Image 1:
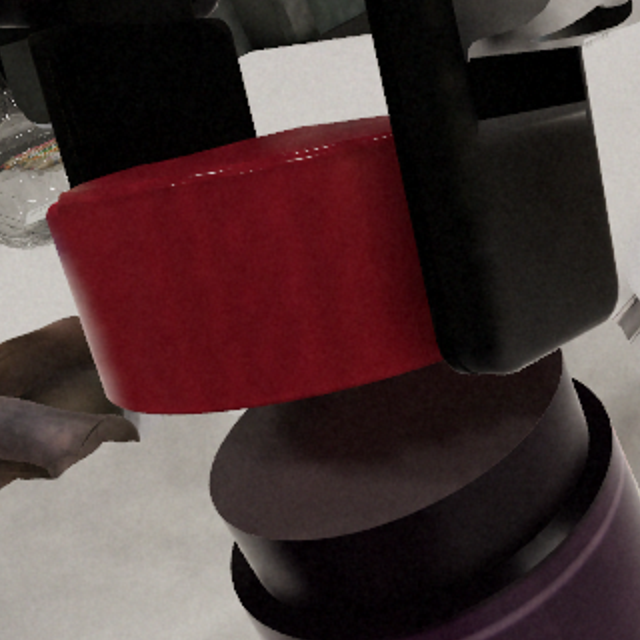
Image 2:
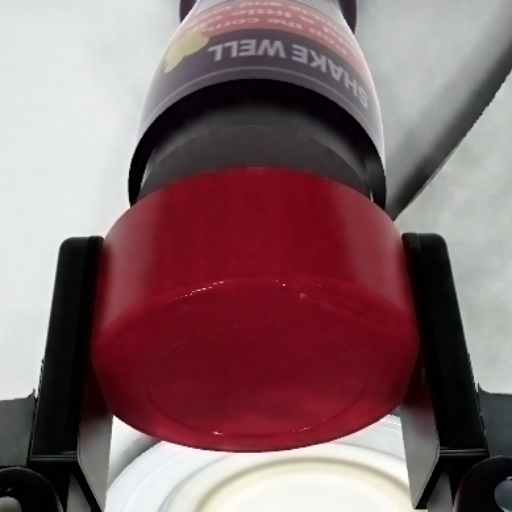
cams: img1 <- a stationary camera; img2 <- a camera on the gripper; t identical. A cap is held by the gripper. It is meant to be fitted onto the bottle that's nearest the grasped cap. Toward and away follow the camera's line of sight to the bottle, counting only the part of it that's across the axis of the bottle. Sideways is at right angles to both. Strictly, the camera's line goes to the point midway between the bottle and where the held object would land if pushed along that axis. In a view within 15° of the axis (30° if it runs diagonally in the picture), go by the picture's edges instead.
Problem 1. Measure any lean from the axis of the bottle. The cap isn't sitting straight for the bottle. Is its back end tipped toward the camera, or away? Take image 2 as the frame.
Away
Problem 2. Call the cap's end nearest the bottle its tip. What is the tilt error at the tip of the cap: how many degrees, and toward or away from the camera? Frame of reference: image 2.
15° toward the camera
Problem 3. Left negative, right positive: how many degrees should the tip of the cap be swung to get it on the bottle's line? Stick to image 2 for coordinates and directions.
5°
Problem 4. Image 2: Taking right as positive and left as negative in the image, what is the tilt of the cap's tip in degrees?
-5°
